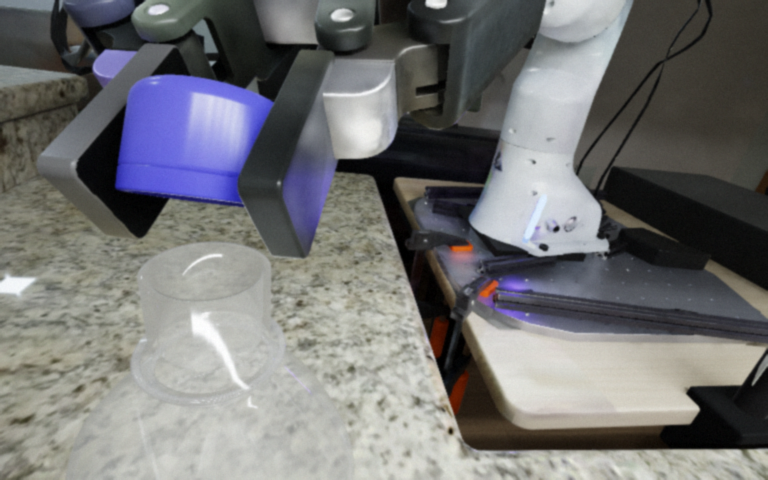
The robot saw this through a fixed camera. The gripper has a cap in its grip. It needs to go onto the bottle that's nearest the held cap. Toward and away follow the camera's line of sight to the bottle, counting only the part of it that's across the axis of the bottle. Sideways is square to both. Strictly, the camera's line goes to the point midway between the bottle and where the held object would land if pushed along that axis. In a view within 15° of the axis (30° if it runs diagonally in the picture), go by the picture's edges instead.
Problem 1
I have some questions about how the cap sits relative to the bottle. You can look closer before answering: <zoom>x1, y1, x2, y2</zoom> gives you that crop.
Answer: <zoom>80, 20, 380, 320</zoom>
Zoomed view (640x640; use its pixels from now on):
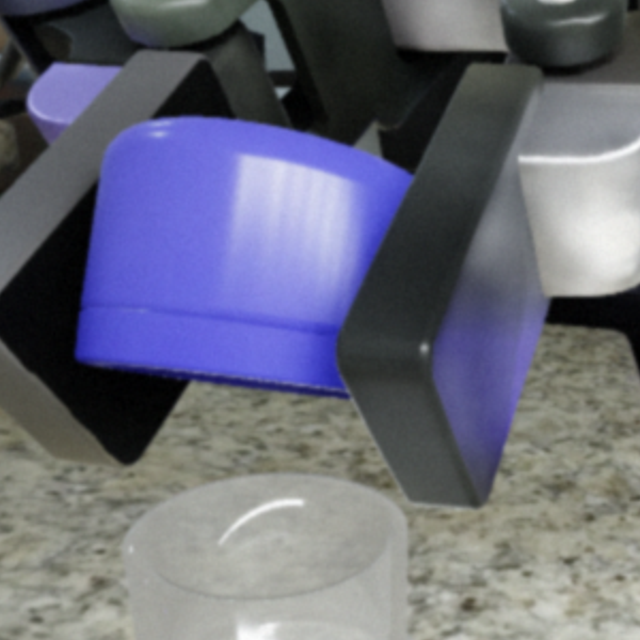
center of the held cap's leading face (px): (270, 386)
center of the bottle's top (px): (273, 531)
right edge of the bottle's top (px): (408, 521)
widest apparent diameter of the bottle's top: 288 px
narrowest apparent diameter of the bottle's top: 136 px
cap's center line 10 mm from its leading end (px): (282, 277)
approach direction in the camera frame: [-0.14, 0.89, 0.44]
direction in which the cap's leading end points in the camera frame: [-0.11, 0.99, 0.01]
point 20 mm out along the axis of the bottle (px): (260, 334)
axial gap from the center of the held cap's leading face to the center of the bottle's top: 14.5 mm
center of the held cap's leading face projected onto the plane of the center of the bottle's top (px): (279, 522)
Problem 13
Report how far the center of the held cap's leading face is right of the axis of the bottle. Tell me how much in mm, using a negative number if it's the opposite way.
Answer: 0.5
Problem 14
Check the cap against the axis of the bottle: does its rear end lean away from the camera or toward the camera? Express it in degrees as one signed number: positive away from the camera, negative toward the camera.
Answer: 24
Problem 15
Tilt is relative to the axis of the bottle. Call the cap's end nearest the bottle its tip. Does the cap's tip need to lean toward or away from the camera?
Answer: It needs to lean away from the camera.
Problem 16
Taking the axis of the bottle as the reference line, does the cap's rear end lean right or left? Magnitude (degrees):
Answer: 9 degrees right
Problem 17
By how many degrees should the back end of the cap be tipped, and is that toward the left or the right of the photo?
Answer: 9°, toward the left.
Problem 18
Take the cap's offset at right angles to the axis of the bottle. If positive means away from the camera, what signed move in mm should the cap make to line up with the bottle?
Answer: -1.6 mm
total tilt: 25 degrees
